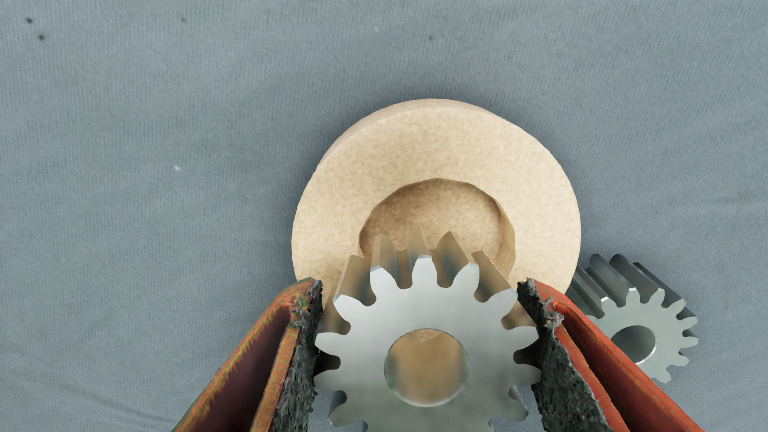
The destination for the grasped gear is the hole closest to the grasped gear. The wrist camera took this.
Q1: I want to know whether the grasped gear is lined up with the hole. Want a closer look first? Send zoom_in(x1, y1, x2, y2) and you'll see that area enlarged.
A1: zoom_in(210, 42, 600, 432)
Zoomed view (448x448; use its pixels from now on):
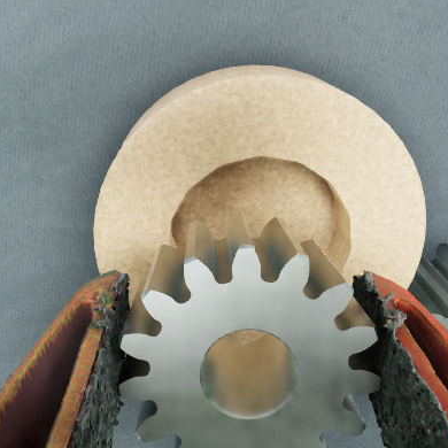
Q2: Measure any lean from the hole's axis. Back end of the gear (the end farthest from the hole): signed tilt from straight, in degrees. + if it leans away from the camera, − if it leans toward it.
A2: -10°
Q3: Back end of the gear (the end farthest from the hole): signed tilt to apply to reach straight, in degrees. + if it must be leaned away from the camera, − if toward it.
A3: 10°
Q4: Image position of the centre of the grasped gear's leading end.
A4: [238, 310]
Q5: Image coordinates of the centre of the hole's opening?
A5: [259, 244]
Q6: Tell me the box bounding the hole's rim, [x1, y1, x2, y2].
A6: [169, 157, 350, 322]
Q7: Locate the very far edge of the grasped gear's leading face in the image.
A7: [258, 400]
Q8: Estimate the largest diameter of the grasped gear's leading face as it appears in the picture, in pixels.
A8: 203 px
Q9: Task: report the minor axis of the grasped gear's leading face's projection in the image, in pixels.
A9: 190 px
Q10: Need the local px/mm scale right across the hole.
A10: 3.9
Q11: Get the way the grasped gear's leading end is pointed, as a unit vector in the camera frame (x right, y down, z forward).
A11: [0.01, -0.19, 0.98]
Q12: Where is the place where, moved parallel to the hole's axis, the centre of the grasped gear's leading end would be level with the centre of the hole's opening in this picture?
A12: [230, 250]
